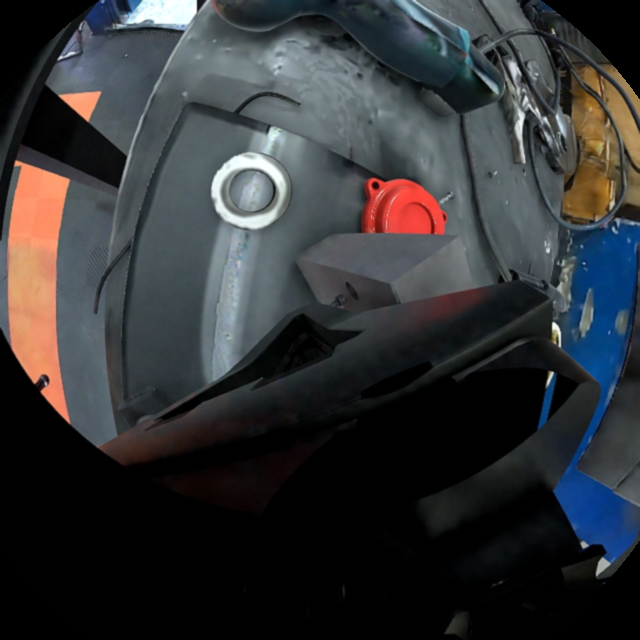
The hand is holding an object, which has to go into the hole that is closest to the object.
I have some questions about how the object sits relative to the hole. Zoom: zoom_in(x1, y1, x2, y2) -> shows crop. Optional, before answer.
zoom_in(310, 240, 410, 340)
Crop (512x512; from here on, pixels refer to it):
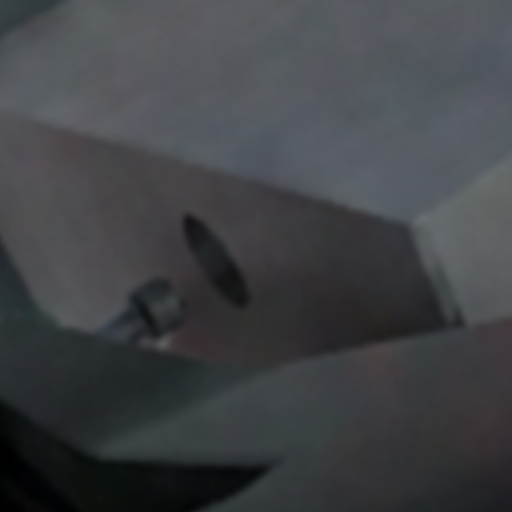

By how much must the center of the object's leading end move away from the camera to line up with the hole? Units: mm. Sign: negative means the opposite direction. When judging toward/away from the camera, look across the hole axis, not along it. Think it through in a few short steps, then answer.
Leading end at [173, 298], hole at [215, 262]
Gap along the axis ≈ 1.7 mm
Pushed straight in, it lands at [192, 285]
Its miss has a component of 31.7 px further from the camera
Scale that way ≈ 4.02 px/mm
Offset = 31.7 / 4.02 = 7.9 mm
=> -7.9

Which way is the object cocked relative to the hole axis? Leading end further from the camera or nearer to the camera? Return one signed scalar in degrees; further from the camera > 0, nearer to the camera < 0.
0

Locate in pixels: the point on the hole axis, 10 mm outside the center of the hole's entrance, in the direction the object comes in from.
[93, 343]

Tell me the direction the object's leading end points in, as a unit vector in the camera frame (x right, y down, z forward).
[0.83, -0.54, 0.13]

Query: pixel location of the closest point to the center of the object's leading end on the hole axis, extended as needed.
[195, 276]
